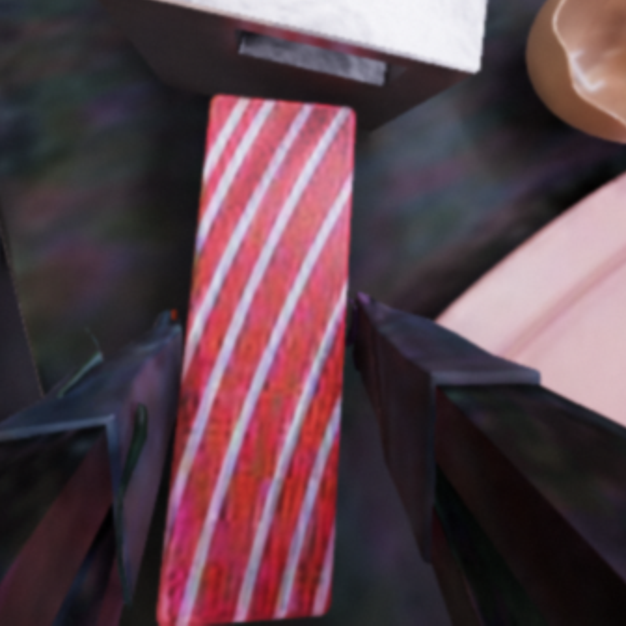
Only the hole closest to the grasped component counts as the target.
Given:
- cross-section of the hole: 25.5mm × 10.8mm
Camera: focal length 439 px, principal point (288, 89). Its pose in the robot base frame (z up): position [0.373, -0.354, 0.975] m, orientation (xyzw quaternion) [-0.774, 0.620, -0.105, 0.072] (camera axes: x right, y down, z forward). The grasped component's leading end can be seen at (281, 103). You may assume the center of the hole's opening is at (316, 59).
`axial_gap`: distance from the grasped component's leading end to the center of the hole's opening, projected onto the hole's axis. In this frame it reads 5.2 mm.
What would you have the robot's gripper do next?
Tilt the grasped component's back end 8° to the left and 5° nearer to the camera, pivoting on its leading end. Twist it 5° anticlockwise, as seen from its back end. Shift the grasped component 4.1 mm to the right and 12.5 mm nearer to the camera. Then guide it straight in.
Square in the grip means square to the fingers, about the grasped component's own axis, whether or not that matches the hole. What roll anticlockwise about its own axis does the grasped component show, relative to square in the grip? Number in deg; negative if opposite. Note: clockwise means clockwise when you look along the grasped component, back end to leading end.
-6
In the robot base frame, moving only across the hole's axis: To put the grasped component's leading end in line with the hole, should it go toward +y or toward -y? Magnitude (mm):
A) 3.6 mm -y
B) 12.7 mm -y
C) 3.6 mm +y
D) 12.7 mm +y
A
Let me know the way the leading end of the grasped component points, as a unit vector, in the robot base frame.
[0.99, 0.14, 0.08]
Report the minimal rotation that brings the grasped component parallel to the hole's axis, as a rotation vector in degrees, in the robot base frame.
[0, 5, -8]
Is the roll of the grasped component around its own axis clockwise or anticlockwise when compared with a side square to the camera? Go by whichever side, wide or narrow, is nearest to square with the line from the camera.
clockwise
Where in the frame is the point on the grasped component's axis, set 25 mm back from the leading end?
(270, 249)
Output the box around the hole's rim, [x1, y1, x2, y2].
[234, 27, 408, 86]
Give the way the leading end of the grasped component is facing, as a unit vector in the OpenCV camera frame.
[0.08, -0.98, 0.16]
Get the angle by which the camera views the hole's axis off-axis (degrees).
71
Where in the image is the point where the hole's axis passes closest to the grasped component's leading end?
(309, 91)
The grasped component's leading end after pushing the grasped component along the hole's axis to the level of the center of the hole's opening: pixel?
(287, 76)
